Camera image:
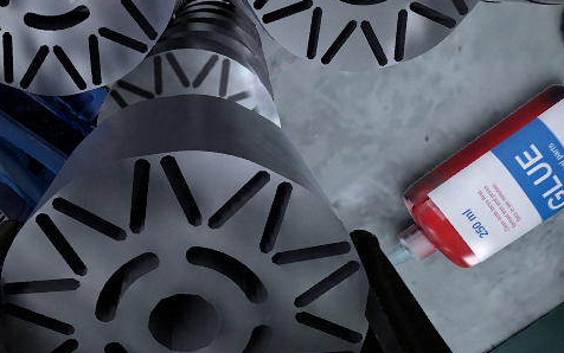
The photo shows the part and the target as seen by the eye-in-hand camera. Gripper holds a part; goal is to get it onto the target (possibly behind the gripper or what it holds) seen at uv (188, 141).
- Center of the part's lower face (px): [187, 222]
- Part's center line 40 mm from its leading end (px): [184, 321]
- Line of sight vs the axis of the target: 19 degrees
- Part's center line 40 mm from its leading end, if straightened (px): [184, 318]
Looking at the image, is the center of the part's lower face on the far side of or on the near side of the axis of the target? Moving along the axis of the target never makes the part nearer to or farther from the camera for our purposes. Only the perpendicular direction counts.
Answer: Far side
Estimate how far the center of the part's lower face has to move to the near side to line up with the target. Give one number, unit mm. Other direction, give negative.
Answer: 3.4
